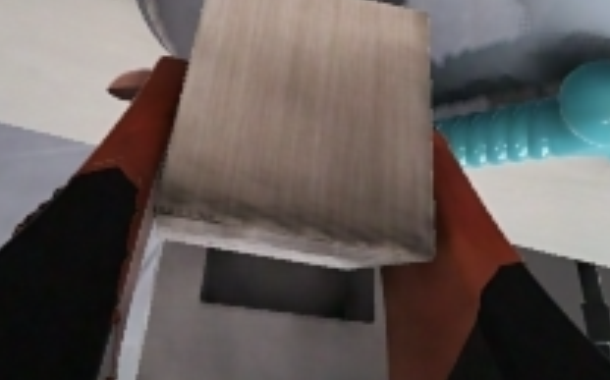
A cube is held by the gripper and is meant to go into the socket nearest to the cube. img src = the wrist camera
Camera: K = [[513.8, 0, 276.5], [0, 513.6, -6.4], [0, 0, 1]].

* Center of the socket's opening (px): (296, 215)
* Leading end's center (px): (267, 153)
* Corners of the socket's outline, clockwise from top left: (227, 119), (373, 145), (374, 323), (199, 302)
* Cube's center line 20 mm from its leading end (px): (282, 134)
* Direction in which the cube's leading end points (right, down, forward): [-0.19, 0.49, 0.85]
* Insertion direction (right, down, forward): [-0.24, 0.52, 0.82]
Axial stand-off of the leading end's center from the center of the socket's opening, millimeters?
Hard to tell at this size: roughly 20 to 38 mm. A closer look would settle it.
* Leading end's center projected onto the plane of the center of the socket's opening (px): (247, 177)
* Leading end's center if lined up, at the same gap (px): (325, 197)
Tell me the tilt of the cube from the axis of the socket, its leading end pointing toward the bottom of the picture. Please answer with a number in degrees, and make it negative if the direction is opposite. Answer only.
-2
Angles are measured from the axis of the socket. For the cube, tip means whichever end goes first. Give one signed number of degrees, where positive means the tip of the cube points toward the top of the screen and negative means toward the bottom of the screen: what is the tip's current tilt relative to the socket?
2
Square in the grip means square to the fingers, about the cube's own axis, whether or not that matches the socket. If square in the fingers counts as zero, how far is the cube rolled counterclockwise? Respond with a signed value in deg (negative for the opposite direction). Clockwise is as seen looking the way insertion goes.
-1
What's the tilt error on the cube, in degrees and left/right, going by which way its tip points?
3° right
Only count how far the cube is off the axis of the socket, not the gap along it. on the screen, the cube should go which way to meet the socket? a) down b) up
a
